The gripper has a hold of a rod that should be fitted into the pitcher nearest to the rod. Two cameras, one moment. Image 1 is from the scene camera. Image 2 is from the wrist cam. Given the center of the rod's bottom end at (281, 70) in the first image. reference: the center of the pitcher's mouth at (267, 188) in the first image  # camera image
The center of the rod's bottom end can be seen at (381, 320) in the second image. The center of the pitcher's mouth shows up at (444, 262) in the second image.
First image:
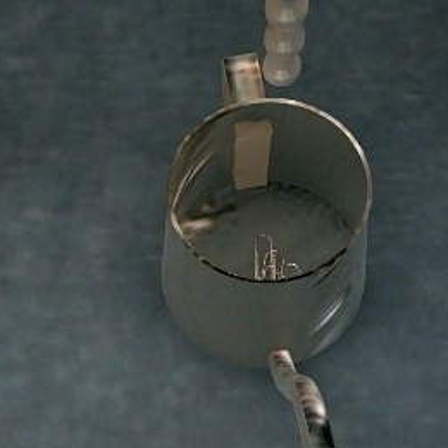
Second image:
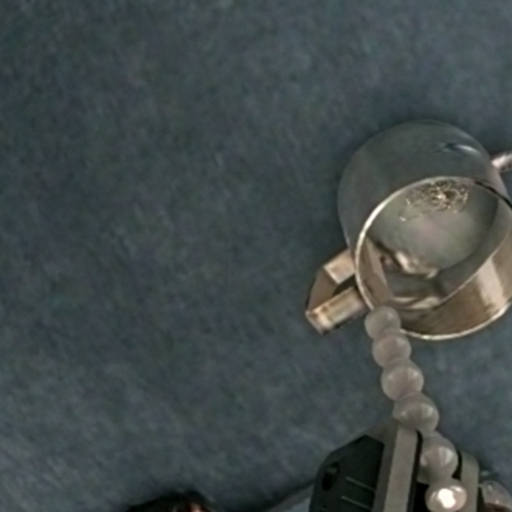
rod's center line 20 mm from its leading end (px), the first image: (284, 36)
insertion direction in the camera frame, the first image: [0.13, 0.29, 0.95]
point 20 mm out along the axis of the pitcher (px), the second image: (454, 287)
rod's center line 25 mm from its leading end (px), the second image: (396, 361)
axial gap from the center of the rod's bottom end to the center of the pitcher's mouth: 27 mm
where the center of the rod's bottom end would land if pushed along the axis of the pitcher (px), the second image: (377, 283)
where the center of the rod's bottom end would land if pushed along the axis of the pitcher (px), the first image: (277, 117)
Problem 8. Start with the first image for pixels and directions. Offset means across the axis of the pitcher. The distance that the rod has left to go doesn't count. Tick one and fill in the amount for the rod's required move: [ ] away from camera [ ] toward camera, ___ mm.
Toward camera, 25 mm
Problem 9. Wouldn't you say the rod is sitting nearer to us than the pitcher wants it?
No
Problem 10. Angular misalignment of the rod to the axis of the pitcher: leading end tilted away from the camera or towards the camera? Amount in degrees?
6° away
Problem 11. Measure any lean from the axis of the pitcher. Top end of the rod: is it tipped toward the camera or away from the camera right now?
toward
